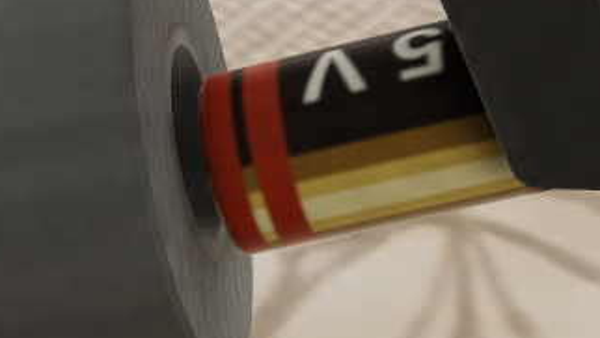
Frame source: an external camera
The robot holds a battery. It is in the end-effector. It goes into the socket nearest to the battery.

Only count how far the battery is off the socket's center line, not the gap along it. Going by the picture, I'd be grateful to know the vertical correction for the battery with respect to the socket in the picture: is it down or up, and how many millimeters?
Up, 2 mm

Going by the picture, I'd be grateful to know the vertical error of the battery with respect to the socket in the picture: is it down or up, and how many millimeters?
Down, 2 mm

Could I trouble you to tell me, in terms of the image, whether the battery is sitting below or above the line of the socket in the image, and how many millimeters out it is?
Below, 2 mm

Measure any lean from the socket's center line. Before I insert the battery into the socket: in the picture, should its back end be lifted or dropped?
Dropped

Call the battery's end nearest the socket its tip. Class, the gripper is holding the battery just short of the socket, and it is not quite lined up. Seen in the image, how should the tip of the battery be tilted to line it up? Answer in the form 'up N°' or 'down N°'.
up 3°
